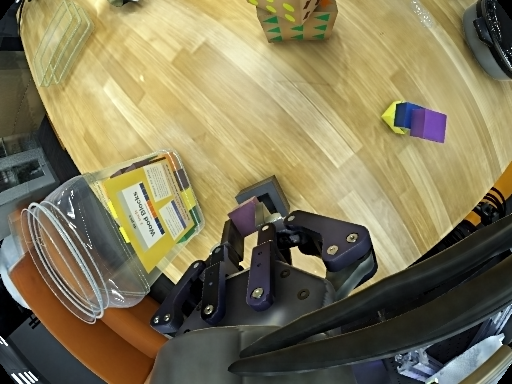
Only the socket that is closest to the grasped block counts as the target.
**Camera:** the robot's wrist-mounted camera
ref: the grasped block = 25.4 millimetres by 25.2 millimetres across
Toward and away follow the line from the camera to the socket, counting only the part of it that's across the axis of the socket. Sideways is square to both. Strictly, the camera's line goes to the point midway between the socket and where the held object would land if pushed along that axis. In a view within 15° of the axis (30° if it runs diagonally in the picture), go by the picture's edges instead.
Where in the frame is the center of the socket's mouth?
(262, 207)

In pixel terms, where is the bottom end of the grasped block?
(250, 213)

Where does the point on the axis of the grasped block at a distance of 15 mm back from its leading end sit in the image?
(248, 216)

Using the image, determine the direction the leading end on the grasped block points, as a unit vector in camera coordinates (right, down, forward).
[0.10, -0.14, 0.99]

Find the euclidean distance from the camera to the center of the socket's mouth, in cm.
23.6 cm

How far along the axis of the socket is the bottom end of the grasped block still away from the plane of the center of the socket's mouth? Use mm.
Unclear at this size: roughly 28 to 52 mm. A closer look would settle it.

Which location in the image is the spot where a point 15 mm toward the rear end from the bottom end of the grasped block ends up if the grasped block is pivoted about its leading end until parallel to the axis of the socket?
(247, 219)

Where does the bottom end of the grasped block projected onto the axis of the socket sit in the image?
(256, 219)

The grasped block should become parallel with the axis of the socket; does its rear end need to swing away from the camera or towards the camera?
away

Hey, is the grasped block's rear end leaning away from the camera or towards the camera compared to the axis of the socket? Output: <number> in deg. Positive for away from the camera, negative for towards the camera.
-12

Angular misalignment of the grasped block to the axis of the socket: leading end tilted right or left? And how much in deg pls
1° left

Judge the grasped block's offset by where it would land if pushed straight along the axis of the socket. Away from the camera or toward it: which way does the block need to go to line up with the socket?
away

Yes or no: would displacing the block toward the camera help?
No
